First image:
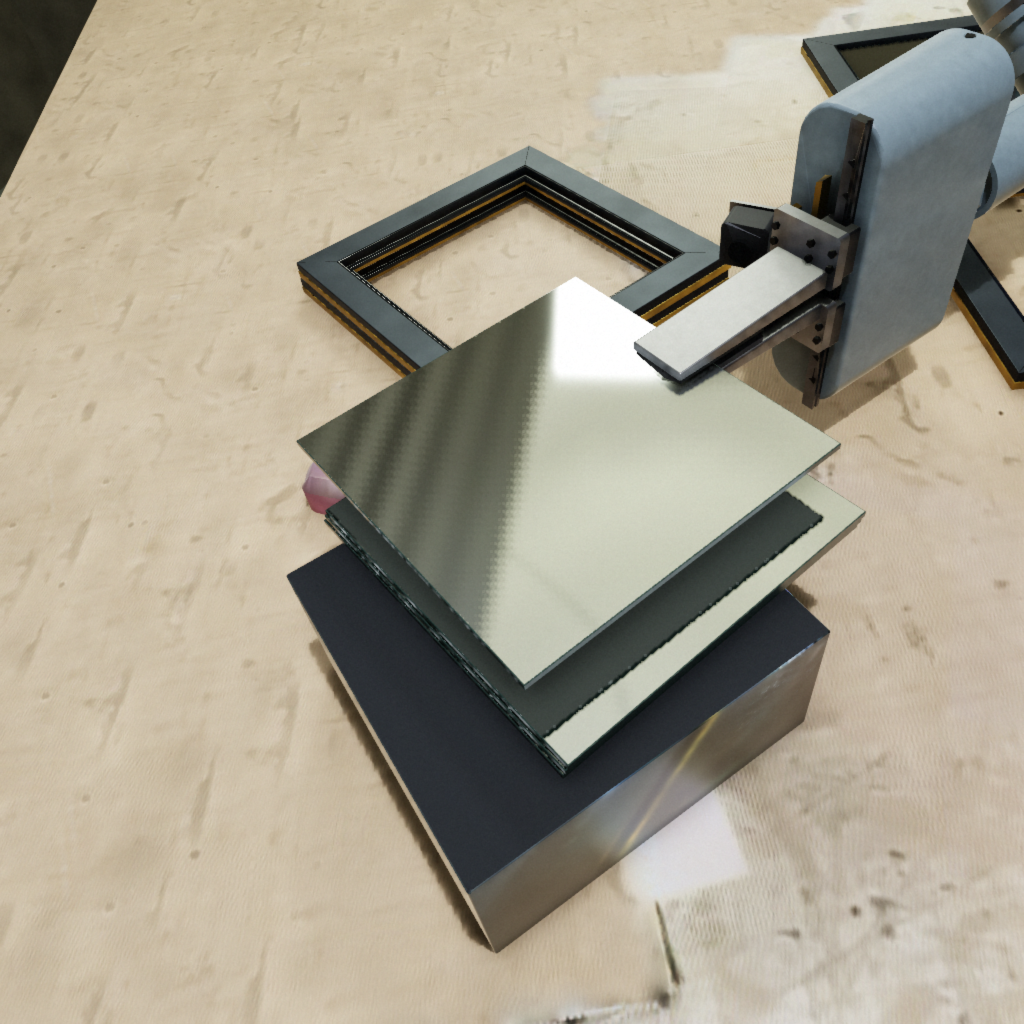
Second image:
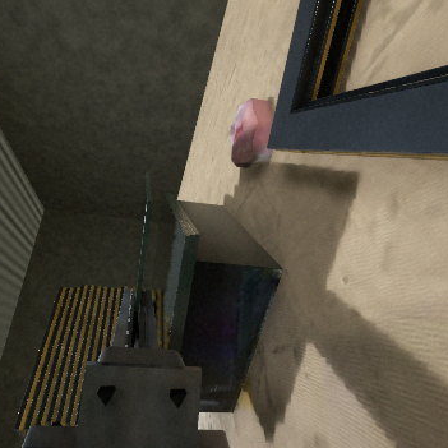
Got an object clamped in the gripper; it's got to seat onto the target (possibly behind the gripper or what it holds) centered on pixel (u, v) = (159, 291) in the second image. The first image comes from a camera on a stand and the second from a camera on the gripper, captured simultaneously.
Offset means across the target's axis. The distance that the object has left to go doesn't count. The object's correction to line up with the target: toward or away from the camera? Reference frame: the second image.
Away

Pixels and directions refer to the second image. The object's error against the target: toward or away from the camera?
Toward

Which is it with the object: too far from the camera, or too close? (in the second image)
Too close to the camera, 12.9 mm.

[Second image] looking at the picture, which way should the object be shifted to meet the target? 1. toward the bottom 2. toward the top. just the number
1

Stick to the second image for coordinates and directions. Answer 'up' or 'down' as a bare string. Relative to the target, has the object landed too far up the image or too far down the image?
up

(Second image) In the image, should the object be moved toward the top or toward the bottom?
Bottom
